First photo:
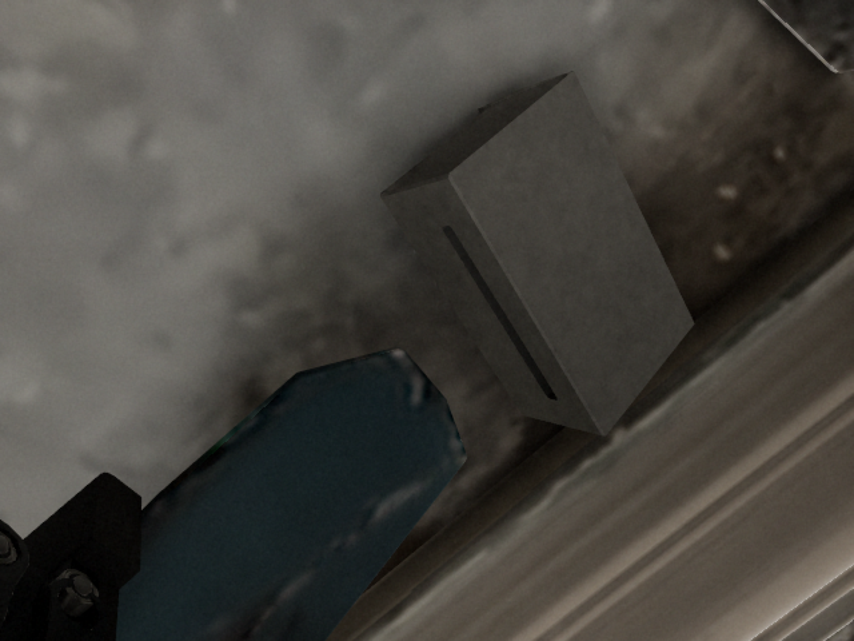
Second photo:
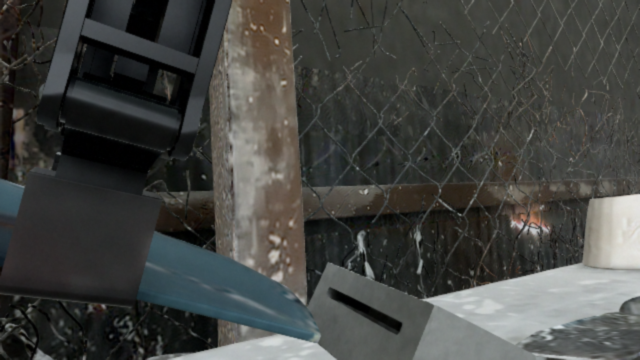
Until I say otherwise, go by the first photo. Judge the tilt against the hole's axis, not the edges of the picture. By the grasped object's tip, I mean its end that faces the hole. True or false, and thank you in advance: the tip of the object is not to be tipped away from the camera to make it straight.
False
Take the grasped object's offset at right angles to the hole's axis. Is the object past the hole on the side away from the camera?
Yes
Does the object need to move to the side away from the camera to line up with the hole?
No
